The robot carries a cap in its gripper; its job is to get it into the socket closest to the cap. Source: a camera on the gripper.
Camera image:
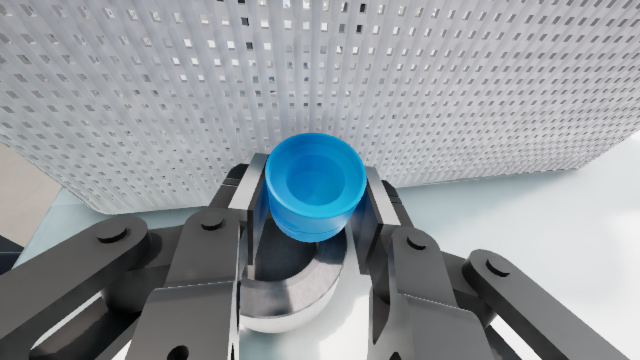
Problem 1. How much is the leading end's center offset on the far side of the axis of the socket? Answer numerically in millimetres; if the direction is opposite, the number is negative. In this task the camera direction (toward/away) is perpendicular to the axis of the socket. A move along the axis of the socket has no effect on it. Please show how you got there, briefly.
Leading end at (311, 204), socket at (274, 236)
Gap along the axis ≈ 3.2 mm
Pushed straight in, it lands at (310, 208)
Its miss has a component of 25.8 px away from the camera
Scale that way ≈ 2.17 px/mm
Offset = 25.8 / 2.17 = 11.9 mm
Answer: 11.9

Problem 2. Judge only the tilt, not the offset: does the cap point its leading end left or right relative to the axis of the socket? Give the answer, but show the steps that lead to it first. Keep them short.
Leading end at (311, 204)
20 mm back along its center line: (316, 177)
If it were straight, that would be at (313, 172)
The difference has a component of 2.2 px right
At about 2.87 px/mm, that's 2.2 / 2.87 = 0.8 mm
Its back end leans asin(0.8 / 20) = 2° that way, so its leading end points left
Answer: Left

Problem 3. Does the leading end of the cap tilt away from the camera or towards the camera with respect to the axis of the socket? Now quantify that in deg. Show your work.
If it were straight, the cap would be seen about 34° from end-on
It's seen about 27° from end-on
Its back end leans 34 - 27 = 7° towards the camera, so its leading end points away from the camera
Answer: 7° away

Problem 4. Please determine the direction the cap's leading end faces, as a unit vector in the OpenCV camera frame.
[-0.12, 0.54, 0.84]
